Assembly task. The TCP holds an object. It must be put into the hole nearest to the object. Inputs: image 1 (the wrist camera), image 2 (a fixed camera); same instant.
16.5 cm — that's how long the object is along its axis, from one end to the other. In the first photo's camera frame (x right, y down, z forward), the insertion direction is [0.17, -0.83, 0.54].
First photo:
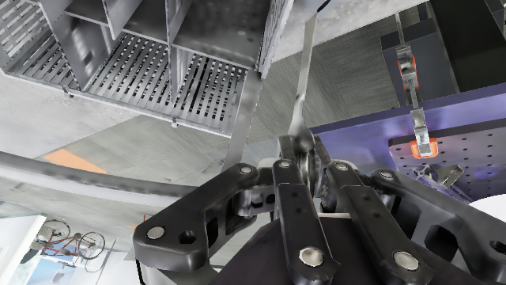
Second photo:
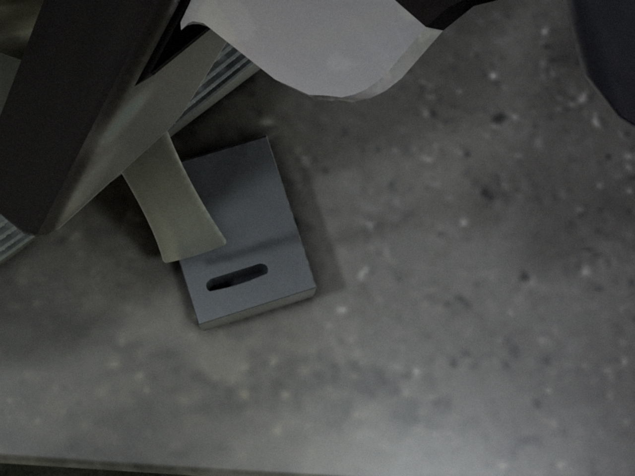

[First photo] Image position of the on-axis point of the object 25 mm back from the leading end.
(310, 36)
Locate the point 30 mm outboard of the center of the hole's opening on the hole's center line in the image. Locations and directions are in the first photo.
(322, 26)
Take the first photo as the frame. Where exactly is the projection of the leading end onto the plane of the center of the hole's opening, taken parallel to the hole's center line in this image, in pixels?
(312, 7)
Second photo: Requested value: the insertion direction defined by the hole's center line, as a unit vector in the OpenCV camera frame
[-0.05, 0.18, 0.98]
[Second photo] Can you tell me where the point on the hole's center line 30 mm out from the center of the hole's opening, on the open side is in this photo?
(232, 257)
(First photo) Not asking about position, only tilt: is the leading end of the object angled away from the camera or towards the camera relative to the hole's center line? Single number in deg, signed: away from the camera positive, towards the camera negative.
-1
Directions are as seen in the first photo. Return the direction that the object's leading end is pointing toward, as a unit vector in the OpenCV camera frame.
[0.16, -0.84, 0.52]
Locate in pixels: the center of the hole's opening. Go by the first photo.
(323, 5)
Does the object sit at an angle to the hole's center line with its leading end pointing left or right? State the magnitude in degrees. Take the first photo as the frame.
1 degree left
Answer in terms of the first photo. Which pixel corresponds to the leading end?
(311, 17)
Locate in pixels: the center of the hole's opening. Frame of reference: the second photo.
(237, 277)
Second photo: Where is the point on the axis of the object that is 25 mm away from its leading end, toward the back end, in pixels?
(184, 232)
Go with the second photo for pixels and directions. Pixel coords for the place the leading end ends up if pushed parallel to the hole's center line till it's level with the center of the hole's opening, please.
(200, 262)
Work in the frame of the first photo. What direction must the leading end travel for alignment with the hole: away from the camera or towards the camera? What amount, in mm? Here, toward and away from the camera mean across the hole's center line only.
1 mm towards
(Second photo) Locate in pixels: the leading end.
(195, 251)
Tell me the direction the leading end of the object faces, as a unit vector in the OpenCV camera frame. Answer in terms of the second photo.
[-0.05, 0.16, 0.99]
